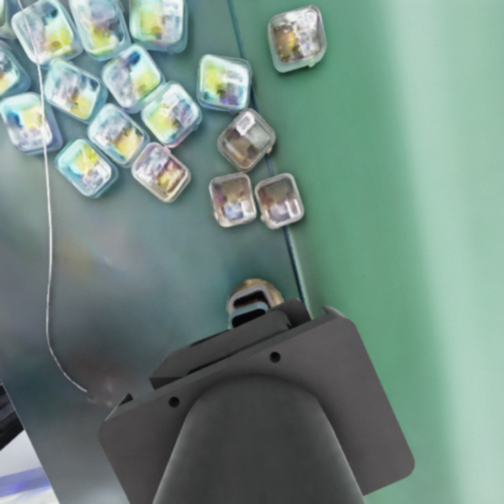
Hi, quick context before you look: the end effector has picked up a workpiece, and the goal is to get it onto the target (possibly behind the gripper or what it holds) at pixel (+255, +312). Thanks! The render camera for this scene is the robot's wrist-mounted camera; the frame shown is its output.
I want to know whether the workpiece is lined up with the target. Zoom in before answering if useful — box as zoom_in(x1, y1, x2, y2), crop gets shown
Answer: zoom_in(190, 260, 320, 390)
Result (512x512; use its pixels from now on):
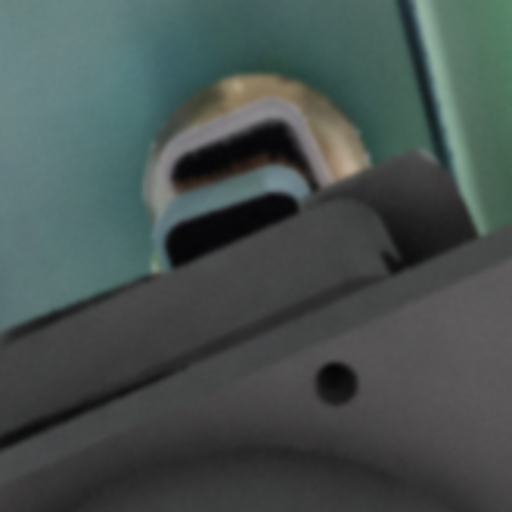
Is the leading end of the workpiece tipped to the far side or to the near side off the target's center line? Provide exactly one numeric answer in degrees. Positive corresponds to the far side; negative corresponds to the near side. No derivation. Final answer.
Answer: -1
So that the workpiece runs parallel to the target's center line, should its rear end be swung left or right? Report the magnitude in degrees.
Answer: 1° left
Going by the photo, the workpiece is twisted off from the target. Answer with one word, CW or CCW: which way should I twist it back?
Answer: CCW
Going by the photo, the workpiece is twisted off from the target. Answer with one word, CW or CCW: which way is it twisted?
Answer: CW
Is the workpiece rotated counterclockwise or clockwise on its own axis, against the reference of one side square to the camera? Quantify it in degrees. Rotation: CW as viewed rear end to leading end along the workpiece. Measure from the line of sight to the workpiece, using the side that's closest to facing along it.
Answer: 14° counterclockwise
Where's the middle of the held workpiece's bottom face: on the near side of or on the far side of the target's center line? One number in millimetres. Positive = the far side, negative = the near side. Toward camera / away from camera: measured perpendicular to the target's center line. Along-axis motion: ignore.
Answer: 11.8
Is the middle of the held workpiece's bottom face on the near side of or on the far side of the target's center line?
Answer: far side
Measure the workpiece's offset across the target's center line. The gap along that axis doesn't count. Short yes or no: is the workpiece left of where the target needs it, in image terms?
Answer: Yes
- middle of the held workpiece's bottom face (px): [251, 260]
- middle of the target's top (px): [257, 209]
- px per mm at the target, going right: 4.3
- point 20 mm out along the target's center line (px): [259, 253]
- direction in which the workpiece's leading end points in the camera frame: [-0.03, -0.15, 0.99]
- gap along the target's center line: 1.7 mm
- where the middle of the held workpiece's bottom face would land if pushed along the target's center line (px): [251, 256]
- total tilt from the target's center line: 2°
